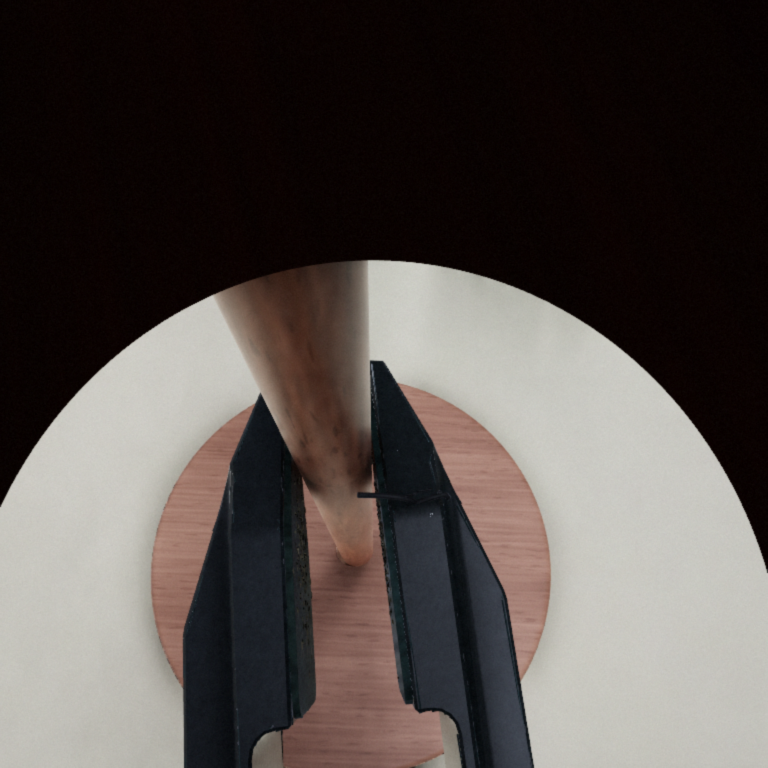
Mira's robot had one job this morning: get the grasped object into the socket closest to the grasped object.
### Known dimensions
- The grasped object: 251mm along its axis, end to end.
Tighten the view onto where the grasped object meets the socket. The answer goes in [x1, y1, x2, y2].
[290, 480, 420, 610]
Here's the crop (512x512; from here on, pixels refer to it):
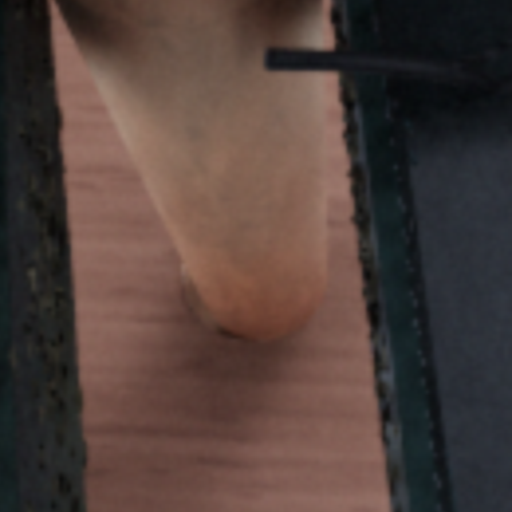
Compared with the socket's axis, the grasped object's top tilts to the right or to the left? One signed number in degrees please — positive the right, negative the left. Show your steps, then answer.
Bottom at (262, 272)
50 mm back along its center line: (246, 204)
If it were straight, that would be at (268, 86)
The difference has a component of 19.1 px to the left
At about 13.43 px/mm, that's 19.1 / 13.43 = 1.4 mm
Its top leans asin(1.4 / 50) = 2° that way, so its bottom points to the right
Answer: -2
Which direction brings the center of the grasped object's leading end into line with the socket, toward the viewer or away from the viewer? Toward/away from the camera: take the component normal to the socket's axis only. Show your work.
Bottom at (262, 272), socket at (250, 270)
Gap along the axis ≈ 3.9 mm
Pushed straight in, it lands at (262, 284)
Its miss has a component of 13.9 px toward the viewer
Scale that way ≈ 10.69 px/mm
Offset = 13.9 / 10.69 = 1.3 mm
Answer: Away
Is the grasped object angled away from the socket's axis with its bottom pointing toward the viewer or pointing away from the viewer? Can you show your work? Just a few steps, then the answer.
If it were straight, the grasped object would be seen about 16° from end-on
It's seen about 6° from end-on
Its top leans 16 - 6 = 10° toward the viewer, so its bottom points away from the viewer
Answer: Away
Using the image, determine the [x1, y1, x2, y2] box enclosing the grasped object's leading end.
[197, 205, 327, 339]
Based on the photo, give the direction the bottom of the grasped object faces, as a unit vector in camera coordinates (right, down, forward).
[-0.01, 0.33, 0.94]
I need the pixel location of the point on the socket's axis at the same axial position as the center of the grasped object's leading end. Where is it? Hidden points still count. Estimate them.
(250, 258)
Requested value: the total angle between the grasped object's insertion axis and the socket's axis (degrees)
10
